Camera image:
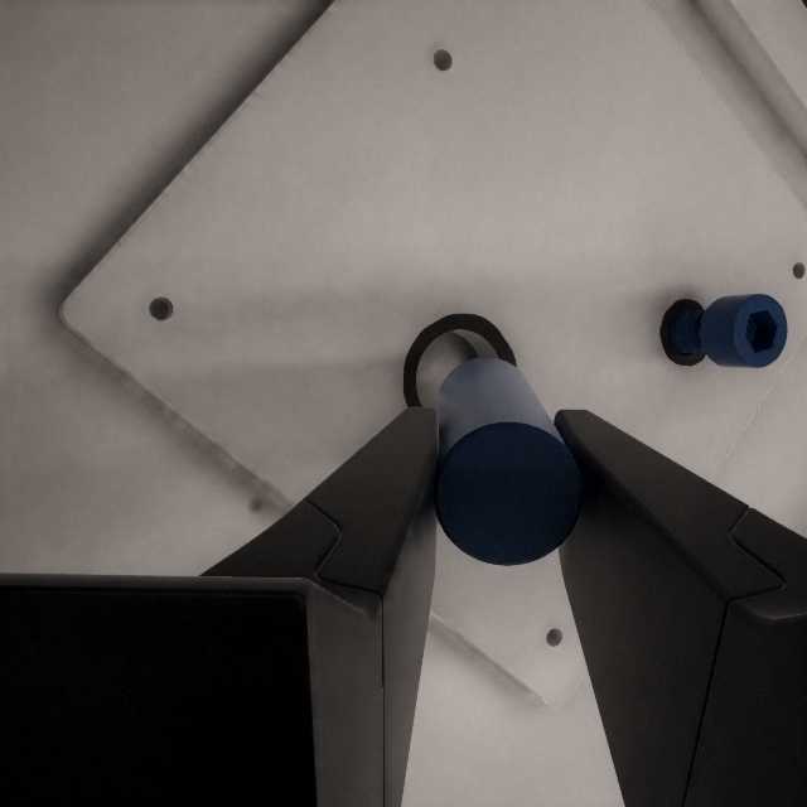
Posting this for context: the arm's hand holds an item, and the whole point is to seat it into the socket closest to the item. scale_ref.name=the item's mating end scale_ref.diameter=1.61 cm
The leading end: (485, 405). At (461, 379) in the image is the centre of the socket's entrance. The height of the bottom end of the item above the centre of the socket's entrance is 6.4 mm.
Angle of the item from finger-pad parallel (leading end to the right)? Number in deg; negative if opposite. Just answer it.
+2
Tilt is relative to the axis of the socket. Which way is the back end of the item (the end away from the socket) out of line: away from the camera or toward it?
Toward it
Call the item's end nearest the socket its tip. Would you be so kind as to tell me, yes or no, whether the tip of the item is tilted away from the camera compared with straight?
Yes
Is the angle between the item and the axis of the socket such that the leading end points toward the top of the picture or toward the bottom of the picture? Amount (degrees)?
10 degrees up
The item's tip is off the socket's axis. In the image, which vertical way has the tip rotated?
Up
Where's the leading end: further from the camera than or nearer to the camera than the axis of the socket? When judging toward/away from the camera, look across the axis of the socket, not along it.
Further
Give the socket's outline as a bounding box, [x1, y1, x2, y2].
[416, 329, 505, 430]
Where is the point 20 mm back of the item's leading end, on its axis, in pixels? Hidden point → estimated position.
(492, 432)
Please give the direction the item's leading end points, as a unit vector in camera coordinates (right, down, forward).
[0.05, -0.19, 0.98]
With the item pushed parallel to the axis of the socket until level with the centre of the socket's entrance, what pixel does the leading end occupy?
(466, 403)
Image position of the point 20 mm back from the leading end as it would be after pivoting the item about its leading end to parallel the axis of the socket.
(554, 414)
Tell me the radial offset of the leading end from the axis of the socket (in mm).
4
